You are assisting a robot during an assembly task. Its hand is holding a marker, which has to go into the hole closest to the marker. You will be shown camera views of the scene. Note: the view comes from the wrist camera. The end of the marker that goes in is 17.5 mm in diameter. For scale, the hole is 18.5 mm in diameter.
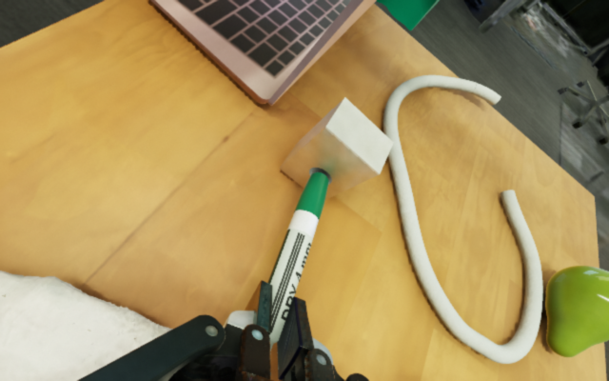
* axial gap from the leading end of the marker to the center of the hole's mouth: 1.7 mm

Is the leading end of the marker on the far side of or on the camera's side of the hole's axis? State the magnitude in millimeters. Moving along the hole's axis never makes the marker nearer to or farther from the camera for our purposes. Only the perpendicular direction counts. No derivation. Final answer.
camera's side, 1.7 mm
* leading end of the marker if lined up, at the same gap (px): (319, 177)
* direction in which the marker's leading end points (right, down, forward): [0.32, -0.80, 0.50]
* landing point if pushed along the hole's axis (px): (321, 175)
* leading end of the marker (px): (320, 177)

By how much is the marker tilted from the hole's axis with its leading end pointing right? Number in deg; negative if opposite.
-8

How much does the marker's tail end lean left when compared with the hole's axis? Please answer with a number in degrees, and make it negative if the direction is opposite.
-8
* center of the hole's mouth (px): (320, 176)
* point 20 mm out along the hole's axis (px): (308, 196)
